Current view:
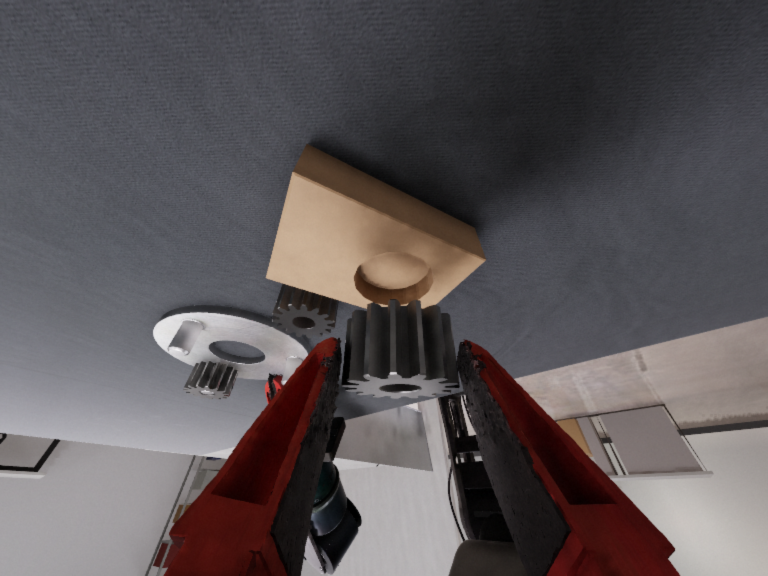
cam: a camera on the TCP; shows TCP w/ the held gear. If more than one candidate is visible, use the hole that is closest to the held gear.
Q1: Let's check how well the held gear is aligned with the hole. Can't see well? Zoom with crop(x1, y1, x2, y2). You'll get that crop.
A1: crop(210, 140, 570, 500)
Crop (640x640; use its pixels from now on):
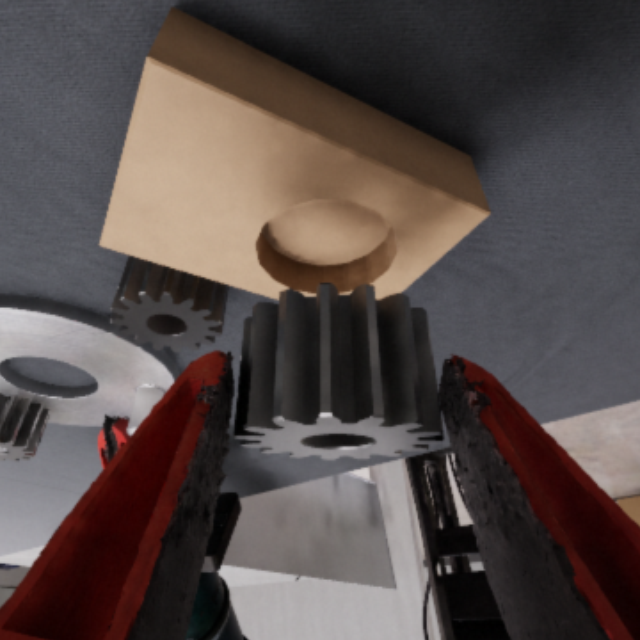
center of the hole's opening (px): (326, 252)
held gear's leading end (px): (335, 326)
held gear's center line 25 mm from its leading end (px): (338, 438)
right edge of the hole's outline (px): (397, 249)
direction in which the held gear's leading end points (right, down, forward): [0.01, -0.84, 0.53]
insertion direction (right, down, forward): [0.01, -0.76, 0.65]
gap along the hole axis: 36.7 mm
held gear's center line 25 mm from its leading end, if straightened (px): (339, 433)
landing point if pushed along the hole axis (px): (331, 217)
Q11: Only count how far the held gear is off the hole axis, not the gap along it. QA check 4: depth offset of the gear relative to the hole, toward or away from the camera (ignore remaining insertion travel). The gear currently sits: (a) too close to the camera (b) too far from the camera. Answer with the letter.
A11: a
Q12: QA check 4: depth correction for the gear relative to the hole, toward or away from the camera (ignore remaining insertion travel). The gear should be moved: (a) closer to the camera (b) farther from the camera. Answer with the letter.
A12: b
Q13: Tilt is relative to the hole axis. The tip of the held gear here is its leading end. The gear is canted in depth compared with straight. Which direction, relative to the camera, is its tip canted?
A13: Toward the camera
